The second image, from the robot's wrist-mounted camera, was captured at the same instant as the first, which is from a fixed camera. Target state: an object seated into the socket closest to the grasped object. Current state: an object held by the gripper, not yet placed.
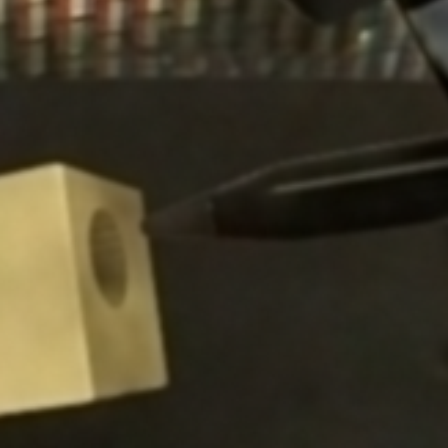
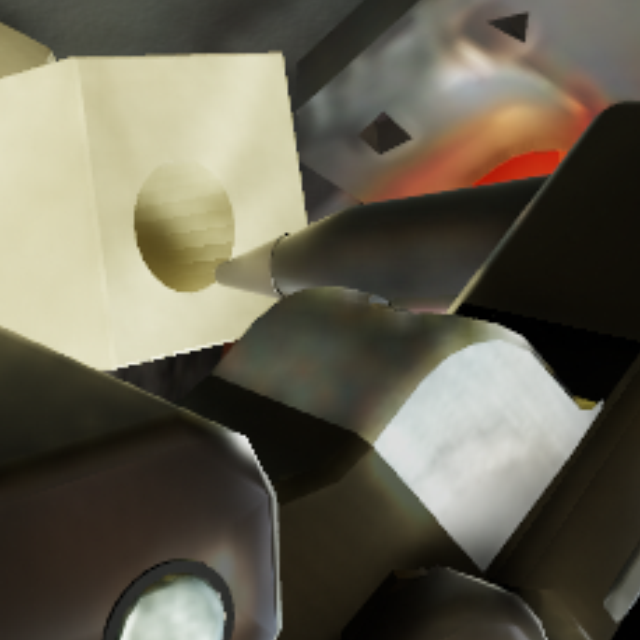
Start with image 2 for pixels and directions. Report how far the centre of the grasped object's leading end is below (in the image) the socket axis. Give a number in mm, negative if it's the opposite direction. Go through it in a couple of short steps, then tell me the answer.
Leading end at (222, 274), socket at (186, 225)
Gap along the axis ≈ 7.1 mm
Pushed straight in, it lands at (175, 280)
Its miss has a component of 52.7 px toward the bottom of the picture
Scale that way ≈ 9.78 px/mm
Offset = 52.7 / 9.78 = 5.4 mm
Answer: 5.4

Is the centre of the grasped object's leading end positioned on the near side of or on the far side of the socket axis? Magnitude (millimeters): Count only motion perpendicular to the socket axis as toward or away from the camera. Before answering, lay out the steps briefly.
Image 2: leading end at (222, 274), socket at (186, 225)
Image 1: leading end at (143, 227), socket at (108, 258)
Let g be the gap along the axis, d the offset away from image 2's camera, and s the offset downward in image 2
s ≈ 5.4 mm
In image 2 it looks 2.8 mm out along the axis: 0.66 g + 0.75 d - 0.02 s = 2.8
In image 1 it looks 5.0 mm out along the axis: 0.94 g - 0.05 d - 0.34 s = 5.0
Solving: g = 7.1 mm, d = -2.4 mm
Answer: near side, 2.4 mm

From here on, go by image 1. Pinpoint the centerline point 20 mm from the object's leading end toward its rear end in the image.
(294, 201)

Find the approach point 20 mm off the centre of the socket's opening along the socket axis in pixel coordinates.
(251, 233)

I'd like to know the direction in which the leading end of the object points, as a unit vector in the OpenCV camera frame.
[-0.96, 0.12, 0.26]

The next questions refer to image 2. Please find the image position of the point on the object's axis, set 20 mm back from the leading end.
(374, 259)

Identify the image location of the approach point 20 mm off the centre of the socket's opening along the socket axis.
(325, 204)

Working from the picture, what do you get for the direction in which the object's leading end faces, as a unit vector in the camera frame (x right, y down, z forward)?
[-0.73, 0.17, 0.66]

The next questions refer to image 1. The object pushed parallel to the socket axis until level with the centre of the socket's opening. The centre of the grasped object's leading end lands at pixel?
(91, 237)

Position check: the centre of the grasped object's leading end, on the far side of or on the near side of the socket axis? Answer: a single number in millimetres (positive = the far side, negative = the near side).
-5.0

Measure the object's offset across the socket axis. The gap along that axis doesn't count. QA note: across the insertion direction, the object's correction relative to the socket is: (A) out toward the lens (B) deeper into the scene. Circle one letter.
B

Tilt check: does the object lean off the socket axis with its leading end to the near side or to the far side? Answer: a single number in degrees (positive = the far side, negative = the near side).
1
